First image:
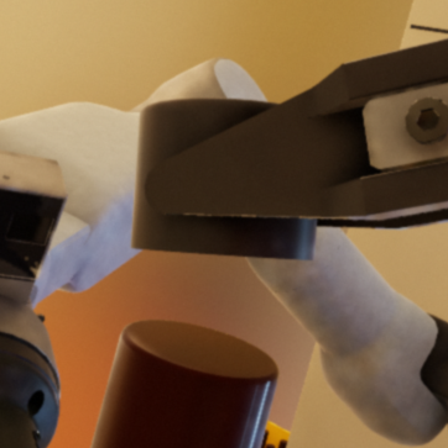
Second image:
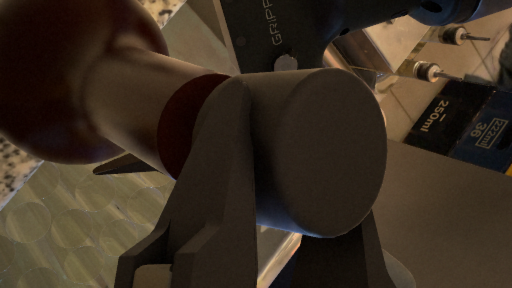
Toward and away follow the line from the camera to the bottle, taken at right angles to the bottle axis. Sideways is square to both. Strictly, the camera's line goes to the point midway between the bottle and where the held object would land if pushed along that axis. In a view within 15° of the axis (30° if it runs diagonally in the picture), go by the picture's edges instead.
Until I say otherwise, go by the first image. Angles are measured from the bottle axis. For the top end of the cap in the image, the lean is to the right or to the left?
left
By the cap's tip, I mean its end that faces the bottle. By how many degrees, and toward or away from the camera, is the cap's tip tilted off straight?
9 degrees, toward the camera.
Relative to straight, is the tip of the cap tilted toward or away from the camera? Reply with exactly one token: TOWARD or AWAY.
TOWARD
